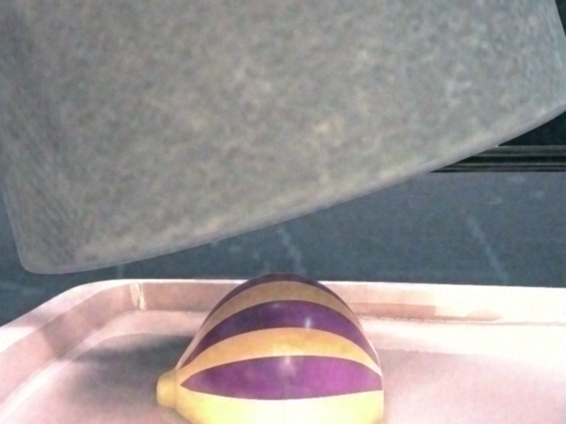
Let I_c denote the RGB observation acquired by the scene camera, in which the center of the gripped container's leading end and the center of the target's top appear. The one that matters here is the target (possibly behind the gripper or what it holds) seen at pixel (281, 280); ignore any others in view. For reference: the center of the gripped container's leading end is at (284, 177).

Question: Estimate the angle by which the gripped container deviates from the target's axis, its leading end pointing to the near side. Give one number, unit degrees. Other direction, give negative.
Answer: 0.8

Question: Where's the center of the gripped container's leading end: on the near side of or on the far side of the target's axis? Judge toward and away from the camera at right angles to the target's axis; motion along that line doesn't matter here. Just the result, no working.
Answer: Far side

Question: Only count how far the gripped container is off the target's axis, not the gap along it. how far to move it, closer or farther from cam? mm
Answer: closer, 10.8 mm

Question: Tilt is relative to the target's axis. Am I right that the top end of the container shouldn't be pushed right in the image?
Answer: No

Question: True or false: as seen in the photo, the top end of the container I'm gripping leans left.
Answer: True
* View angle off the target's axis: 74.7 degrees
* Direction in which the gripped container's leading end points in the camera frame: [0.31, 0.93, 0.20]
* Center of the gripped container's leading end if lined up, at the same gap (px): (281, 184)
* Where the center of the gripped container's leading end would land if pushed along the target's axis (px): (283, 268)
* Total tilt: 16.3 degrees
